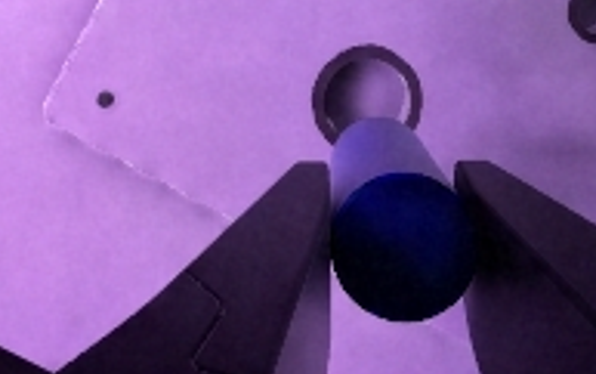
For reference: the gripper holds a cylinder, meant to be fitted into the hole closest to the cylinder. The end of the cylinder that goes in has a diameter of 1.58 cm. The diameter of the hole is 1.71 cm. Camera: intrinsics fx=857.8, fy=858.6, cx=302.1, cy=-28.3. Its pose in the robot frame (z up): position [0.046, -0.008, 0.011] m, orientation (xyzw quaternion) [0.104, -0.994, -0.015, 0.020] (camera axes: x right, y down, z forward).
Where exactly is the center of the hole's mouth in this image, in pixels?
(367, 102)

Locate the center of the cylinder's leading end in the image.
(378, 164)

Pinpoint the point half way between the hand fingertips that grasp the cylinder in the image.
(380, 201)

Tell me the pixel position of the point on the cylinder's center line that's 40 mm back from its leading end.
(396, 224)

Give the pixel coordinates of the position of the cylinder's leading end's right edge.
(427, 165)

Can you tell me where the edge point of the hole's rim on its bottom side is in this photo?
(367, 145)

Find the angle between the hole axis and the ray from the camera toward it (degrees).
12 degrees

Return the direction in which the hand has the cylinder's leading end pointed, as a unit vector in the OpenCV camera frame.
[0.04, 0.05, 1.00]

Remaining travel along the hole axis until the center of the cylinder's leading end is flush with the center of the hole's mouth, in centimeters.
Can't tell exactly when looking along the axis: about 2.50 to 4.30 cm. A look from the side would help.

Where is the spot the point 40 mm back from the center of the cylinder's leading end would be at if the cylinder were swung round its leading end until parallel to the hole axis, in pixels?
(422, 253)

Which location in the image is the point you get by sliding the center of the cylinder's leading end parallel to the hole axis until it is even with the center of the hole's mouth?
(360, 127)

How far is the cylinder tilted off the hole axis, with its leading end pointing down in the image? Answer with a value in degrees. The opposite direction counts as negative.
5

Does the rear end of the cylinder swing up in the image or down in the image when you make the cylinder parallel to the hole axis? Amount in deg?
Down, 5 degrees

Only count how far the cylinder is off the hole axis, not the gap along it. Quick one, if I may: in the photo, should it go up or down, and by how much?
Up, 5.0 mm

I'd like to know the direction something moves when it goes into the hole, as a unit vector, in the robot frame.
[0.00, 0.00, -1.00]

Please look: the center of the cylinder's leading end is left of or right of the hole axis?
Left

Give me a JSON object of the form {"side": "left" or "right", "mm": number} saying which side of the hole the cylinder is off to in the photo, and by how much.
{"side": "left", "mm": 1.3}

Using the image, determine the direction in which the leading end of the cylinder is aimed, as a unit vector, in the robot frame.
[-0.09, 0.07, -0.99]

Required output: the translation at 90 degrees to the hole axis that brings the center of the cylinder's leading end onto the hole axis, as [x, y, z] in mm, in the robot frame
[-0.2, -5.1, 0.0]

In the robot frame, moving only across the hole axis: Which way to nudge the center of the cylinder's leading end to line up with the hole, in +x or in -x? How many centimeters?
-x, 0.02 cm

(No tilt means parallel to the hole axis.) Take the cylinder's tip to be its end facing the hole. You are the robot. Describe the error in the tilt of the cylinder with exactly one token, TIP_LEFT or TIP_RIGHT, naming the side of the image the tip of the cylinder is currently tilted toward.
TIP_RIGHT
